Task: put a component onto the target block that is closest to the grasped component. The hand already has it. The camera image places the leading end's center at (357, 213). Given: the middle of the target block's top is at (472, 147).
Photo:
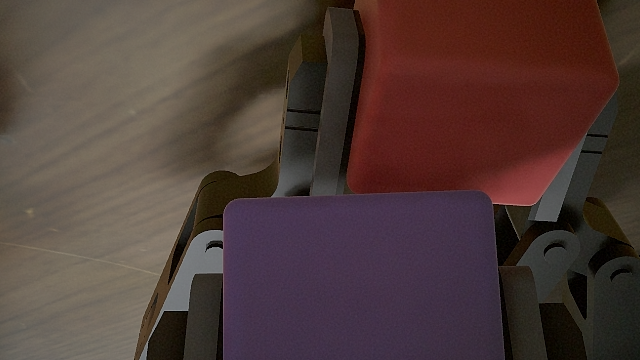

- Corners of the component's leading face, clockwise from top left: (222, 196), (492, 186), (458, 226), (260, 233)
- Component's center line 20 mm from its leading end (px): (361, 327)
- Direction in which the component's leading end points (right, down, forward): [-0.03, -0.98, 0.21]
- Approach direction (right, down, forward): [0.00, -0.83, 0.56]
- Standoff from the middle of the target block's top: 13.6 mm
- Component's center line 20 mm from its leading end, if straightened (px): (360, 318)
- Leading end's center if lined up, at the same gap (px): (480, 209)
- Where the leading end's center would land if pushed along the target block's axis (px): (355, 151)

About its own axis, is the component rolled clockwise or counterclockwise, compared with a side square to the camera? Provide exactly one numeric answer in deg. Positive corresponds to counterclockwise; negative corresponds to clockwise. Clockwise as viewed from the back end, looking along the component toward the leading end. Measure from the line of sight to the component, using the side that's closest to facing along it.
0

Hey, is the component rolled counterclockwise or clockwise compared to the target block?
Counterclockwise

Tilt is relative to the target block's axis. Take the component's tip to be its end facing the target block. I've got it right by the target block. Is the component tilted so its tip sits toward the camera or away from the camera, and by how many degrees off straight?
Tip toward the camera, 22°
